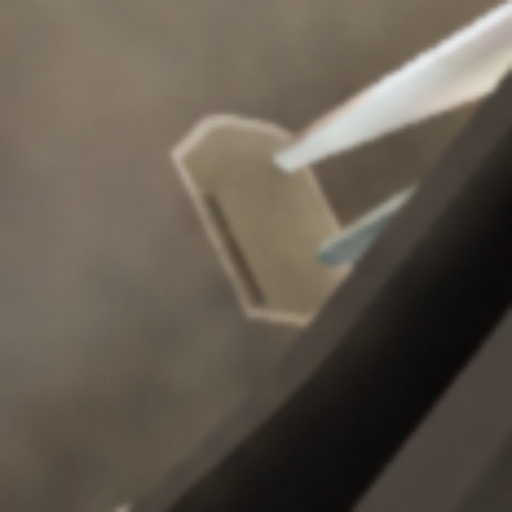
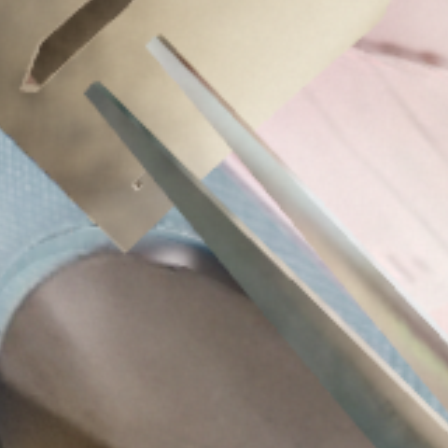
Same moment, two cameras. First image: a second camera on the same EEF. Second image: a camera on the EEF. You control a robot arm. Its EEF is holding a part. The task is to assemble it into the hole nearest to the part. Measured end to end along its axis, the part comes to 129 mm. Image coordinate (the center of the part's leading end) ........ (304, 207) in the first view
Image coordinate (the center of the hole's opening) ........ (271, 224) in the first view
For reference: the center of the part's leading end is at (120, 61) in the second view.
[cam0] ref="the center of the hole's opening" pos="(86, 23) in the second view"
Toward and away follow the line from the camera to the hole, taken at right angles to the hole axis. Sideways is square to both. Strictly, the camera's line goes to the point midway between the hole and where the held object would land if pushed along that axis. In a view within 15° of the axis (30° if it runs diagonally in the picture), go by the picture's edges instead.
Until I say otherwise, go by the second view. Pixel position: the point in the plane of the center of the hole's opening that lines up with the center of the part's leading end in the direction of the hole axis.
(85, 25)

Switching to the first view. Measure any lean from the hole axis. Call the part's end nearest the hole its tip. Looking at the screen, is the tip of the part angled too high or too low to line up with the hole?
Too high

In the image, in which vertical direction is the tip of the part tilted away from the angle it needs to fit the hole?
Up

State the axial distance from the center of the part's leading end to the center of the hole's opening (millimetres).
5.3 mm

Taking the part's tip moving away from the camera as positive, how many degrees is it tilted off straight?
3°

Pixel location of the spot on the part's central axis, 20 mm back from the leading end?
(418, 150)

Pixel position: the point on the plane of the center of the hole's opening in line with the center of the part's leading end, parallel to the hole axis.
(276, 224)

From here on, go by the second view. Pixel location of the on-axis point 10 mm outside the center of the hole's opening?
(154, 93)

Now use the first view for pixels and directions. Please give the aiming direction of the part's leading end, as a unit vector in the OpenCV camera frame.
[-0.43, 0.29, 0.86]

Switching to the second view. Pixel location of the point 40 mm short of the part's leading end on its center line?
(407, 372)
